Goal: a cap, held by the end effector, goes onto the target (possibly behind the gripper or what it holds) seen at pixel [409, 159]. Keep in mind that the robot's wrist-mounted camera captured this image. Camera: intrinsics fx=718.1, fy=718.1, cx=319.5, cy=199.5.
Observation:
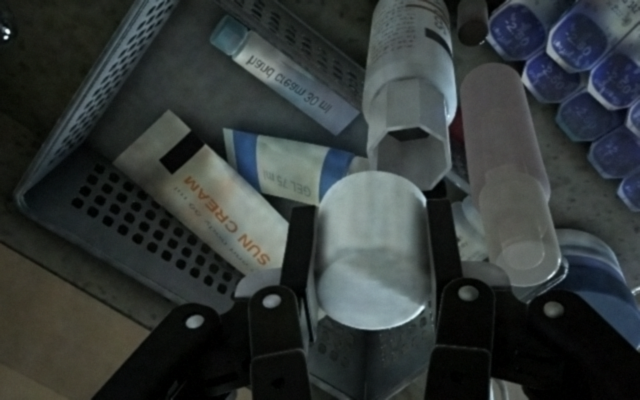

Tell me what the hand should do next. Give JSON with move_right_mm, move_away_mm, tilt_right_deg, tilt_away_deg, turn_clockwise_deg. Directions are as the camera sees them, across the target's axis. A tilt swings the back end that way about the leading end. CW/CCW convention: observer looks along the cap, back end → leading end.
{"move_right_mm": 10.8, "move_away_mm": -3.1, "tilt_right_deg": -1, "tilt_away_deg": -1, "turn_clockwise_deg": 0}

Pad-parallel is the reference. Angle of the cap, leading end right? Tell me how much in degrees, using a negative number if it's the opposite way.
1

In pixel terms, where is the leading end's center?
(374, 213)

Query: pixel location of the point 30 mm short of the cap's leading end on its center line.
(372, 280)

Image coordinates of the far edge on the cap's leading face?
(373, 254)

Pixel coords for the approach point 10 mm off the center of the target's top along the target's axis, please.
(409, 176)

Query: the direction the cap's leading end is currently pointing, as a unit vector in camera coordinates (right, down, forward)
[0.08, -0.60, 0.79]

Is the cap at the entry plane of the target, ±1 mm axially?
No

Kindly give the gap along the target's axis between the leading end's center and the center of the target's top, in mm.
26.1 mm

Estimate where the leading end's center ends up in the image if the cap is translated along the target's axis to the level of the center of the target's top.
(376, 166)

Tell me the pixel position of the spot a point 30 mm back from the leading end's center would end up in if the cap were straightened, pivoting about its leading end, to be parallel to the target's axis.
(370, 279)

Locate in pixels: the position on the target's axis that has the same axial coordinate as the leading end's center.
(409, 206)
